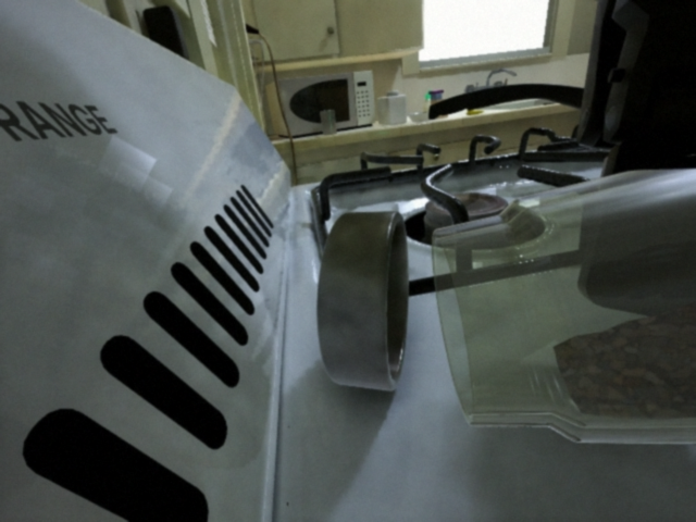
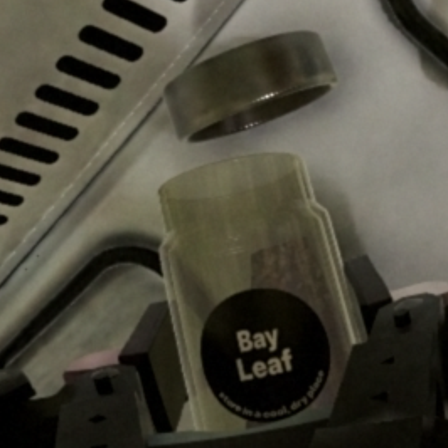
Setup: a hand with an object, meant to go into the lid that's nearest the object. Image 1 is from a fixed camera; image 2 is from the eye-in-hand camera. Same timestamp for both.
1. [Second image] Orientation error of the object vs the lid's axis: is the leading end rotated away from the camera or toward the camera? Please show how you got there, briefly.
If it were straight, the object would be seen about 87° from end-on
It's seen about 76° from end-on
Its back end leans 87 - 76 = 11° toward the camera, so its leading end points away from the camera
Answer: Away
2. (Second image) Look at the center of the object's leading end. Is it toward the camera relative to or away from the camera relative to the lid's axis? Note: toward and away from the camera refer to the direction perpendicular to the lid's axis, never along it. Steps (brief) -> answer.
The second image: leading end at (230, 178), lid at (260, 115)
The first image: leading end at (453, 321), lid at (399, 298)
Let g be the gap along the axis, d the offset away from the second image's camera, and s the offset to the right in the second image
s ≈ -12.5 mm
In the second image it looks 12.6 mm out along the axis: 0.99 g + 0.12 d + 0.01 s = 12.6
In the first image it looks 4.0 mm across the axis (down is positive): 0.99 d - 0.13 s = 4.0
Solving: g = 12.6 mm, d = 2.4 mm
Answer: Away
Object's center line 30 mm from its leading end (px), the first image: (637, 298)
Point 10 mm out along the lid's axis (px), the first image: (441, 300)
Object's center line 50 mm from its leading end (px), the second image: (276, 369)
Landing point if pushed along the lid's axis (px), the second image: (214, 133)
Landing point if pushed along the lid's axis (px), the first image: (392, 317)
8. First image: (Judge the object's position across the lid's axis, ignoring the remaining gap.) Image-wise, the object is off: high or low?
Low
